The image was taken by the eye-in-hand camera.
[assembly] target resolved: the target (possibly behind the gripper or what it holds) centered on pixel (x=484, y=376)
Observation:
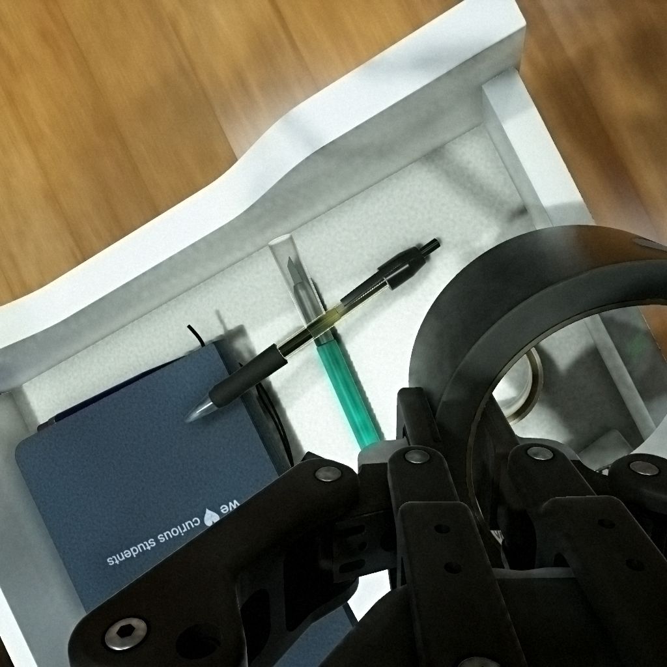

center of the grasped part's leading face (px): (560, 375)
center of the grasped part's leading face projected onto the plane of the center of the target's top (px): (543, 350)
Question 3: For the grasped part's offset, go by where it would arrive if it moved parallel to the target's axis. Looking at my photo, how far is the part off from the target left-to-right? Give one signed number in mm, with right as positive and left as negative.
+24 mm
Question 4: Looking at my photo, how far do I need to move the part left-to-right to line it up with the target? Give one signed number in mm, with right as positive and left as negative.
-24 mm
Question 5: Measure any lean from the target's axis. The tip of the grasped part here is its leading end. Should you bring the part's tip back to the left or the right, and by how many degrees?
The right, 14°
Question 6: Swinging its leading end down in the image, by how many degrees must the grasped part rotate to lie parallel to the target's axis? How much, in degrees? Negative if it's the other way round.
14
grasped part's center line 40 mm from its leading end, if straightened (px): (577, 401)
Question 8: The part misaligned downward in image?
No
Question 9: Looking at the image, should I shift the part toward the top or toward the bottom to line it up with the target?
Shift it toward the bottom of the image.
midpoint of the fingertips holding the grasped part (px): (439, 418)
